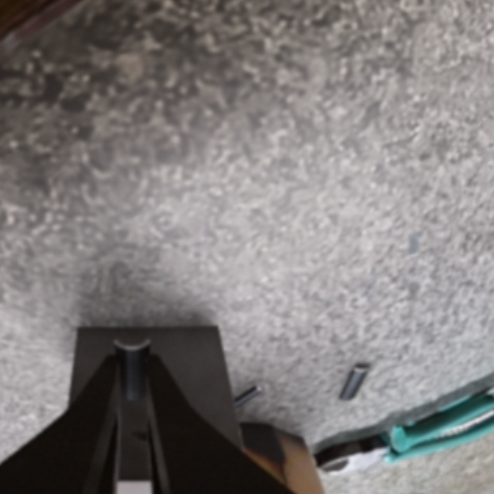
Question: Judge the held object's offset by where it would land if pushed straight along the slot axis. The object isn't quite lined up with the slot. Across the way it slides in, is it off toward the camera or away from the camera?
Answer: away
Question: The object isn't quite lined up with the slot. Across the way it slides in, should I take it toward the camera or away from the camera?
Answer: toward
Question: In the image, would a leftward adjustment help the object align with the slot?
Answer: No
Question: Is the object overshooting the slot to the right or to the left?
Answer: left
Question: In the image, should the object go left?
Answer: No
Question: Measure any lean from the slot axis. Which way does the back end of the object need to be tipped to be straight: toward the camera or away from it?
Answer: The back end needs to be tipped away from the camera.
